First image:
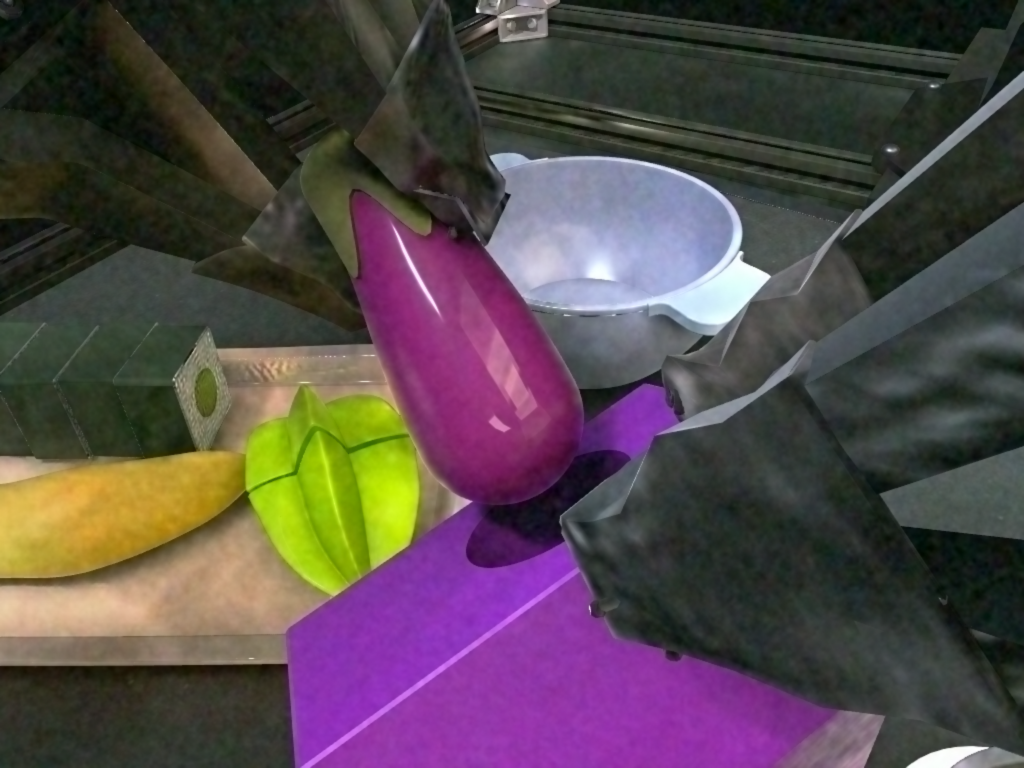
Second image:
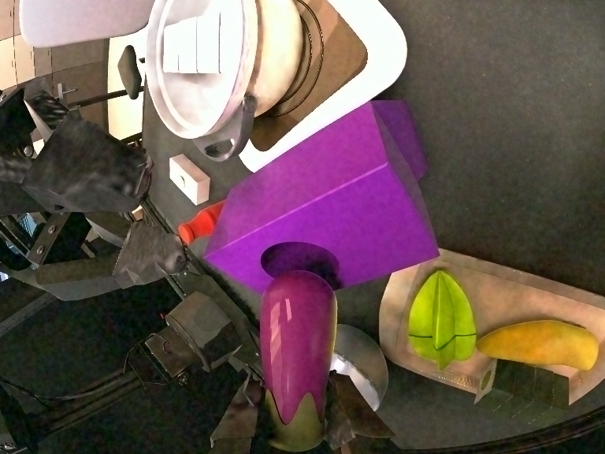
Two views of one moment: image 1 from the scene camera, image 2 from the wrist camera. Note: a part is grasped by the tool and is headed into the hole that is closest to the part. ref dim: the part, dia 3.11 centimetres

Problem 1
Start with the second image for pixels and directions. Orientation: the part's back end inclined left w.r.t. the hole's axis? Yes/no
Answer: no

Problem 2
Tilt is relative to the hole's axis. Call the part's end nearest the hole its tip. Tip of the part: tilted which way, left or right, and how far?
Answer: 4° to the left

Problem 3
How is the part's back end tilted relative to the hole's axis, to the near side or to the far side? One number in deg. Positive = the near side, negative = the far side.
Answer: -12

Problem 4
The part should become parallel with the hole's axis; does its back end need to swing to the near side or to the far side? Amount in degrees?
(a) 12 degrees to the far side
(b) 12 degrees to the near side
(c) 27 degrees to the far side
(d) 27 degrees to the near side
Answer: b

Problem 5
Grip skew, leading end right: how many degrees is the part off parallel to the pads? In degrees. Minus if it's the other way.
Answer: 1
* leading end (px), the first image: (538, 493)
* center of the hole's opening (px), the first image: (547, 505)
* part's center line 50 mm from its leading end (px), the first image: (407, 250)
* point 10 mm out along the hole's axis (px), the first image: (520, 460)
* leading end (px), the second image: (300, 272)
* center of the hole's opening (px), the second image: (299, 266)
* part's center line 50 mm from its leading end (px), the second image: (295, 391)
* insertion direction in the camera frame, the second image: [0.09, -0.74, 0.66]
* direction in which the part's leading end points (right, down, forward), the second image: [0.03, -0.87, 0.49]
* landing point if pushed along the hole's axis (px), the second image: (301, 266)
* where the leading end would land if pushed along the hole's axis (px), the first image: (545, 505)
